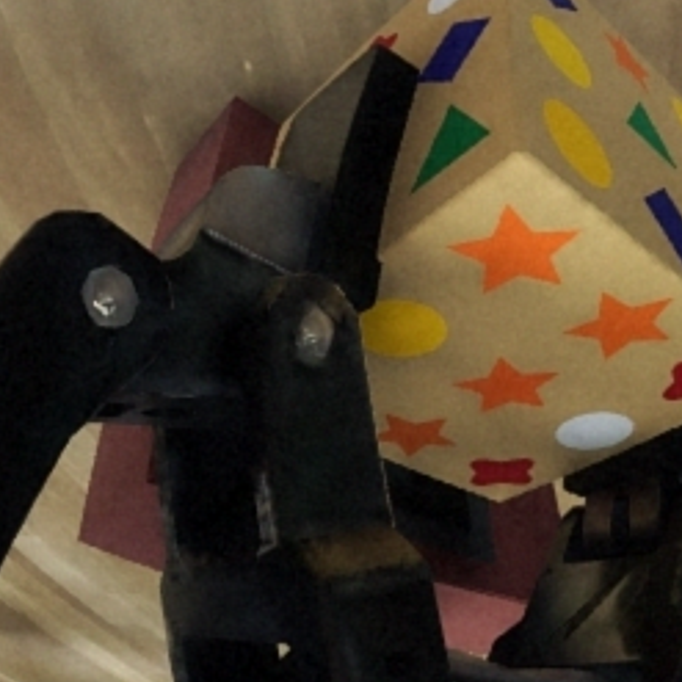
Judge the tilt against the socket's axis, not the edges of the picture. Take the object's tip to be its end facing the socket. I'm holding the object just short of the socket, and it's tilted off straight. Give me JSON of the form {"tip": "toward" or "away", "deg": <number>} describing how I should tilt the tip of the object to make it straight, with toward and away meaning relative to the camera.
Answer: {"tip": "toward", "deg": 7}
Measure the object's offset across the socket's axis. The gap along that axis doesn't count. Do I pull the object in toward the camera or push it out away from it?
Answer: Push it out away from the camera, 11 mm.
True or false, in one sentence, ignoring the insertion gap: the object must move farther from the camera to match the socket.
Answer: True, it must move farther from the camera.
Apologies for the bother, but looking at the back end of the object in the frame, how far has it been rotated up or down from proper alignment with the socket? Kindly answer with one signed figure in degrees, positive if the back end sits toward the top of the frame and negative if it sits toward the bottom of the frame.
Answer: -4°
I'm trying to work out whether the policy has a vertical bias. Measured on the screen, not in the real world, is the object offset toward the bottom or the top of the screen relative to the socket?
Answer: Top
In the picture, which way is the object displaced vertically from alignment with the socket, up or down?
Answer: Up
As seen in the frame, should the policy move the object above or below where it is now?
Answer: Below
